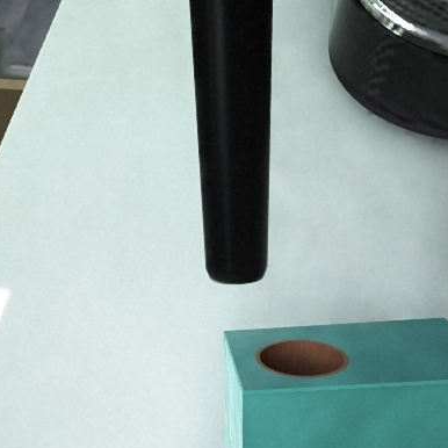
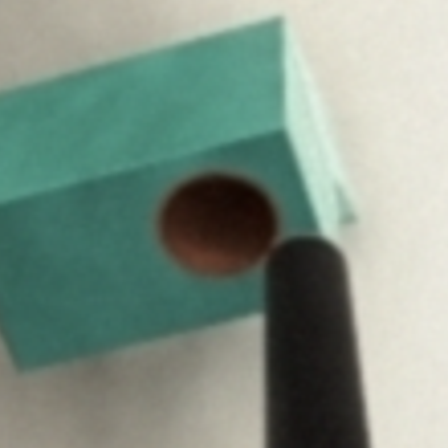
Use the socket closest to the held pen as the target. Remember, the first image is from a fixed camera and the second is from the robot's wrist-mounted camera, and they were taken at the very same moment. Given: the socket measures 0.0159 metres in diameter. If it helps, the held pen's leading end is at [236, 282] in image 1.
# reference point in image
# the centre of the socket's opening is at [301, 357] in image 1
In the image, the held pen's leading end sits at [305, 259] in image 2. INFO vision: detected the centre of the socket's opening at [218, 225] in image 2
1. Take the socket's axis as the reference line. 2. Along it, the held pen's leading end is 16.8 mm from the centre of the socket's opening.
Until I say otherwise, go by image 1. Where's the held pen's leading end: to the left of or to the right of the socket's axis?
Left
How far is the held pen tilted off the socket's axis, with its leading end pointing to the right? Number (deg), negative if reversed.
1
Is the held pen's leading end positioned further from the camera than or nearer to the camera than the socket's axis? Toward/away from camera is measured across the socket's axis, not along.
Nearer
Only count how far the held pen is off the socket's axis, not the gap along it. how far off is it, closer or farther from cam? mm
closer, 4.7 mm
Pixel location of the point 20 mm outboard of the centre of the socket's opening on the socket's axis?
[305, 257]
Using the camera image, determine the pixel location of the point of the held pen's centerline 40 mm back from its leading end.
[230, 31]
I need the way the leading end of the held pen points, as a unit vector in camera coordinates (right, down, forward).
[0.09, 0.93, 0.36]
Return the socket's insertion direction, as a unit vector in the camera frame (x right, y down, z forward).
[0.08, 0.92, 0.38]
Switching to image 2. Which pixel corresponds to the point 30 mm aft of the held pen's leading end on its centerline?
[315, 408]
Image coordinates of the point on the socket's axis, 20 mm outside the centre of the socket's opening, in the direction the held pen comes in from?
[216, 309]
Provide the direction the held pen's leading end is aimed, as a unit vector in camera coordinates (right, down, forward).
[-0.04, -0.62, 0.79]
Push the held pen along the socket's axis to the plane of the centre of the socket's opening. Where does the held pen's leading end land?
[302, 189]
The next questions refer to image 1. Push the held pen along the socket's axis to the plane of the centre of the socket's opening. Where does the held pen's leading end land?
[237, 365]
